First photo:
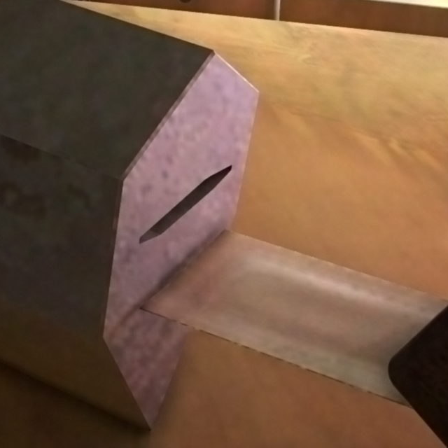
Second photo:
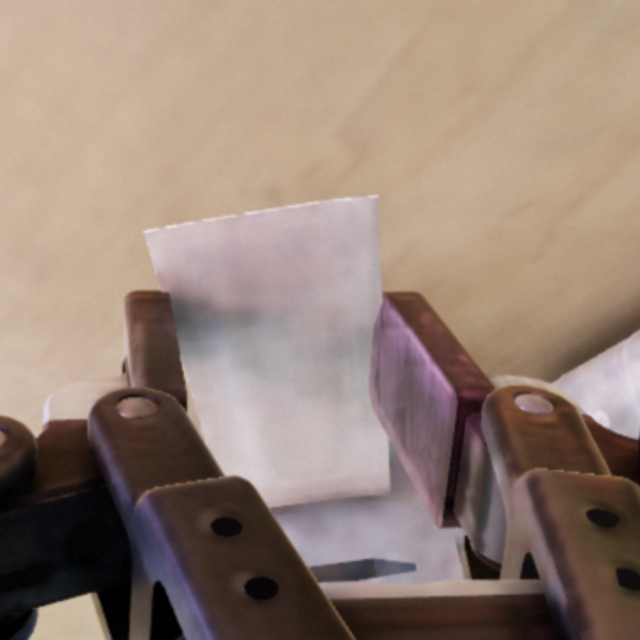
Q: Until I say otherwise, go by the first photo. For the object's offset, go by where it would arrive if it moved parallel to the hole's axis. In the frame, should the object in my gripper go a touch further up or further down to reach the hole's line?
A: up
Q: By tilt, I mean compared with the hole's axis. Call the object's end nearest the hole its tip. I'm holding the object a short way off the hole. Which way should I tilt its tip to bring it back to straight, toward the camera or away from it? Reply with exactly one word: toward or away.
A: toward
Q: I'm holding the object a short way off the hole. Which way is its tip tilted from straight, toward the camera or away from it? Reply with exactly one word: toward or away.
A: away
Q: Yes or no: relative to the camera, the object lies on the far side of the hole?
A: Yes
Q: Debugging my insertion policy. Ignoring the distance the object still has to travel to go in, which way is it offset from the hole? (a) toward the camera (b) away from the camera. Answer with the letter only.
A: b
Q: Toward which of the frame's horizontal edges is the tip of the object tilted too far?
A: Toward the bottom edge
